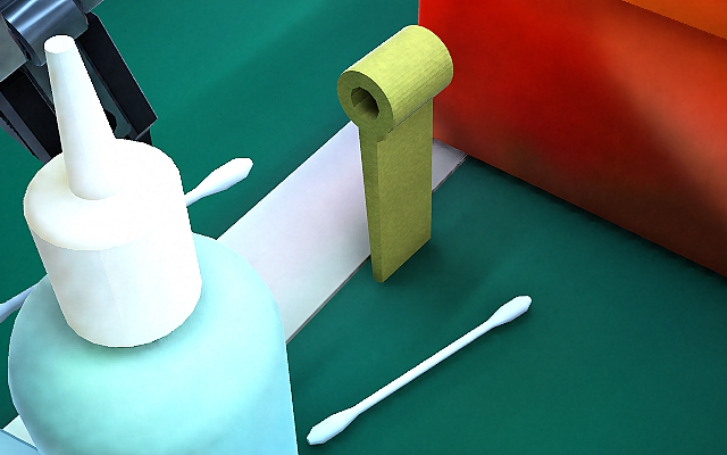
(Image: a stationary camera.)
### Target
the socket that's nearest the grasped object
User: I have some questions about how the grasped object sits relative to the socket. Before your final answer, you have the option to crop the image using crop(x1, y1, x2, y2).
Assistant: crop(160, 0, 410, 250)
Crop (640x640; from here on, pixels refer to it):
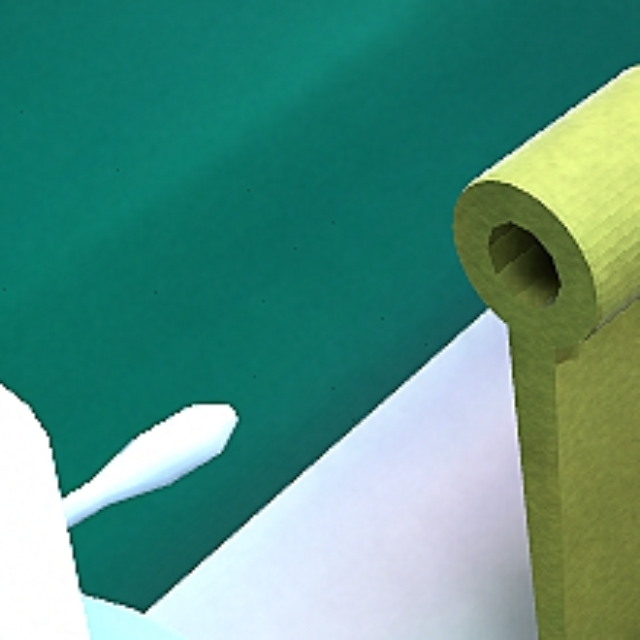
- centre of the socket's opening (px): (523, 265)
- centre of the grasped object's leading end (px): (230, 414)
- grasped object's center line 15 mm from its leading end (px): (98, 494)
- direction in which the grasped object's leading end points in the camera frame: [0.72, -0.50, 0.48]
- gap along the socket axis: 33.3 mm
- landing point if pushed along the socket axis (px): (472, 235)
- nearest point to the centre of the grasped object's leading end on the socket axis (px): (283, 449)
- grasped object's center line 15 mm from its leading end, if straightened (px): (109, 504)

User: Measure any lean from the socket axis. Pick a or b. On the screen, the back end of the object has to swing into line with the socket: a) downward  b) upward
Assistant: a

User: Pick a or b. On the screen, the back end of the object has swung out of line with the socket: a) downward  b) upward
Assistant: b

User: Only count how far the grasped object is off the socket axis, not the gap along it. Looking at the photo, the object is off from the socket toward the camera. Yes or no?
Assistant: No
